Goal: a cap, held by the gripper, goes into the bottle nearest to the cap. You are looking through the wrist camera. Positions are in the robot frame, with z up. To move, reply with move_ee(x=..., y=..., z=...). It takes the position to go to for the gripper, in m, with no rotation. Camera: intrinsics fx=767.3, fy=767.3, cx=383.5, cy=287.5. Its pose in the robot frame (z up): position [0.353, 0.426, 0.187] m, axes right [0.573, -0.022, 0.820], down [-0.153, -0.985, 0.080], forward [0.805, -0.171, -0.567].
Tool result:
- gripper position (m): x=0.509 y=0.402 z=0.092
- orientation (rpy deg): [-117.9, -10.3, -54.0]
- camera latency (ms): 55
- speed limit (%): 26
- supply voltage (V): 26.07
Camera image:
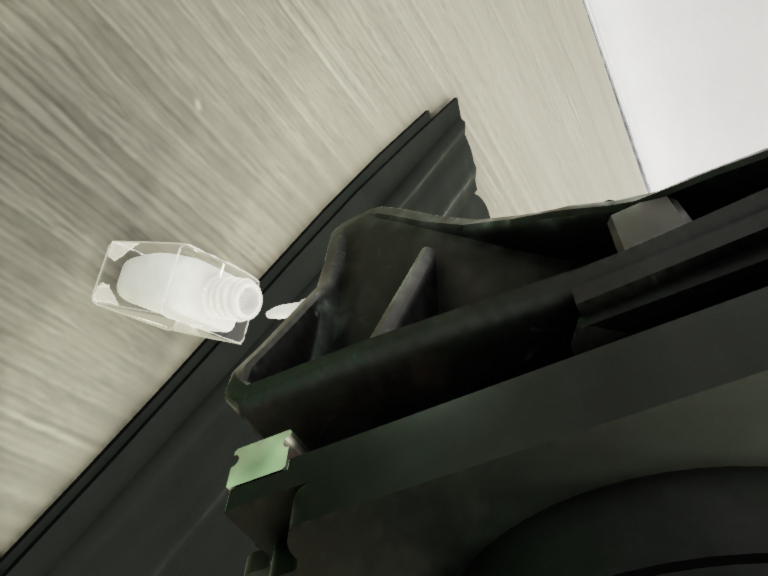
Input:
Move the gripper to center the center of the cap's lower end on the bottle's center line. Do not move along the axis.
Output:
move_ee(x=0.507, y=0.406, z=0.092)

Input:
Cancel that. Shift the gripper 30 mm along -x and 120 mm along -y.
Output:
move_ee(x=0.479, y=0.282, z=0.092)
